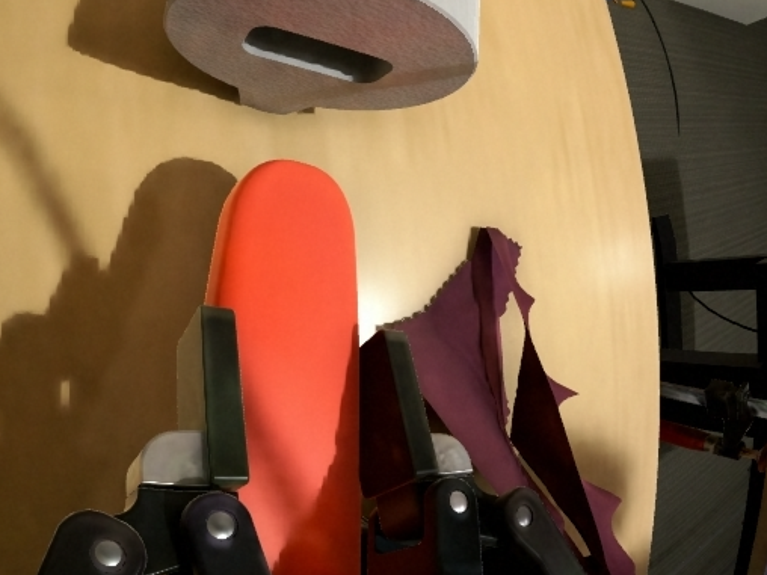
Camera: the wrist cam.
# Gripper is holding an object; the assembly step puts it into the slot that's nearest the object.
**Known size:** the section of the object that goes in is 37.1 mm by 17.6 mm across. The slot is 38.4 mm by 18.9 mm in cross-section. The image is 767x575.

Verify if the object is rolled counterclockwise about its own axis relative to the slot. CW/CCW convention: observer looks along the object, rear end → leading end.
no
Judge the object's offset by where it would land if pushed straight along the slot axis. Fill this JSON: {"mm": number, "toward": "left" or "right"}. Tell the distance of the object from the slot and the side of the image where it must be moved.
{"mm": 2.3, "toward": "right"}
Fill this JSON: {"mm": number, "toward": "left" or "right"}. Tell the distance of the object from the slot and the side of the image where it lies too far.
{"mm": 2.3, "toward": "left"}
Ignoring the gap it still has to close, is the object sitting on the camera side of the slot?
No
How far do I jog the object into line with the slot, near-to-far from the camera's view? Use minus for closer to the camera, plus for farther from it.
-17.5 mm
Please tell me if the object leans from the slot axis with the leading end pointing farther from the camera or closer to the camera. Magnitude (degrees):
13 degrees farther
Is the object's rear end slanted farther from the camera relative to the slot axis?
no
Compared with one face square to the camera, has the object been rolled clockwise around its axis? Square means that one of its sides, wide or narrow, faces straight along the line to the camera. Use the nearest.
yes
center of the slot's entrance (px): (317, 56)
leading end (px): (291, 170)
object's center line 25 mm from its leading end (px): (285, 258)
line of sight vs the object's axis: 65 degrees
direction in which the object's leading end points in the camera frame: [0.03, -0.89, 0.45]
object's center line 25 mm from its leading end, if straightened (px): (277, 261)
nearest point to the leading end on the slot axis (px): (302, 157)
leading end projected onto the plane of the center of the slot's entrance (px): (305, 80)
